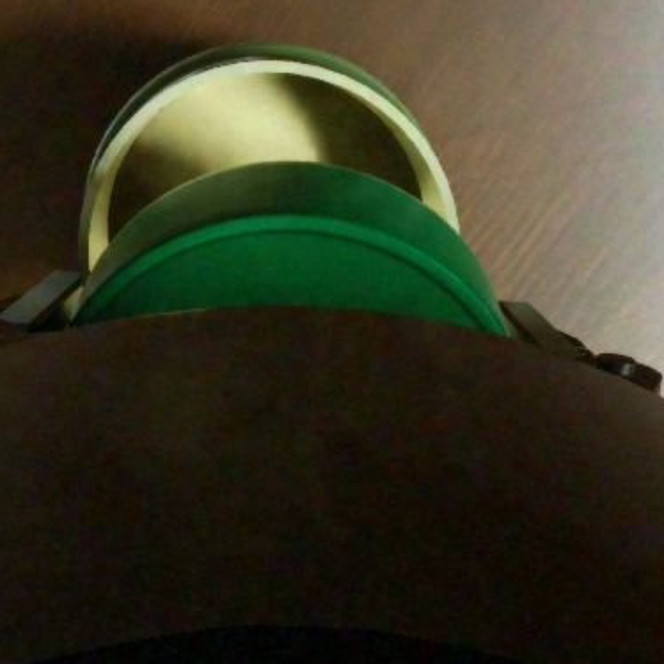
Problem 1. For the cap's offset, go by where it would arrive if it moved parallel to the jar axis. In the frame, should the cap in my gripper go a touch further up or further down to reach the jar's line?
up
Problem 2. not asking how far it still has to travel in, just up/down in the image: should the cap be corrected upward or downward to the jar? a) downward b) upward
b
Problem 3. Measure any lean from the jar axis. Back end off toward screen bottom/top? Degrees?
Toward screen bottom, 9.0°
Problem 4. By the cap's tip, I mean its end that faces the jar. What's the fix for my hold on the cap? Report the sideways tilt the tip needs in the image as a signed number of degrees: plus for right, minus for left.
-3.8°
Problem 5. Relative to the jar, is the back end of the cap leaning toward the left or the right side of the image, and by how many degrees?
Toward the left side, 3.8 degrees
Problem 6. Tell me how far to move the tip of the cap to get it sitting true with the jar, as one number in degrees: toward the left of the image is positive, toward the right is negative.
3.8°
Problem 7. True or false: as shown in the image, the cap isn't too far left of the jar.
True
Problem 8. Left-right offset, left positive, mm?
-2.3 mm
